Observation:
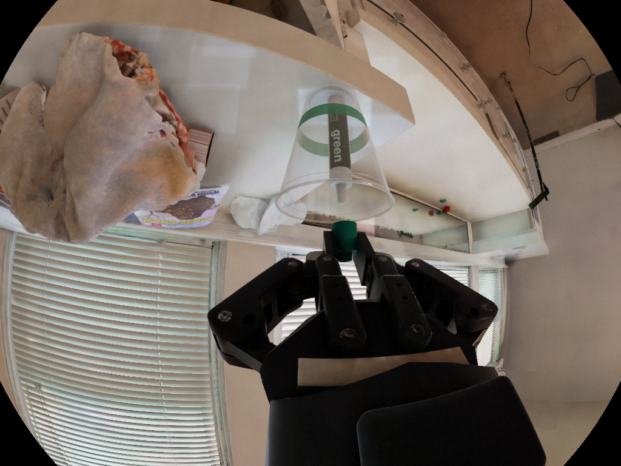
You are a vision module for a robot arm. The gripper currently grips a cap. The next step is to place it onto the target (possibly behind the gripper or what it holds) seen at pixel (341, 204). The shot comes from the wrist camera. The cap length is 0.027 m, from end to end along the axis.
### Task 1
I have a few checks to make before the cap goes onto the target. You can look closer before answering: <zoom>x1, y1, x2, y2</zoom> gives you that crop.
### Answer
<zoom>300, 170, 400, 270</zoom>
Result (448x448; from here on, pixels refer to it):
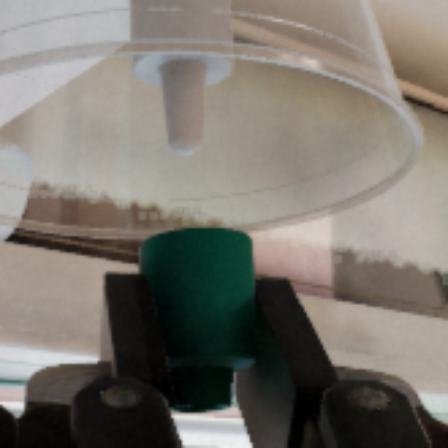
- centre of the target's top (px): (185,152)
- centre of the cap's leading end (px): (195,240)
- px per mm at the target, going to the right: 5.9
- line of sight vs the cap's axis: 73.4°
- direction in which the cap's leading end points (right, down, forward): [0.02, -0.97, 0.25]
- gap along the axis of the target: 16 mm
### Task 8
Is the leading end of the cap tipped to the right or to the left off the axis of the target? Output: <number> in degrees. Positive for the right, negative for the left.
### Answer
0.1
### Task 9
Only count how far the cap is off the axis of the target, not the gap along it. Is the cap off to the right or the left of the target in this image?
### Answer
The right
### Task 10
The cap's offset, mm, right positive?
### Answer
1 mm
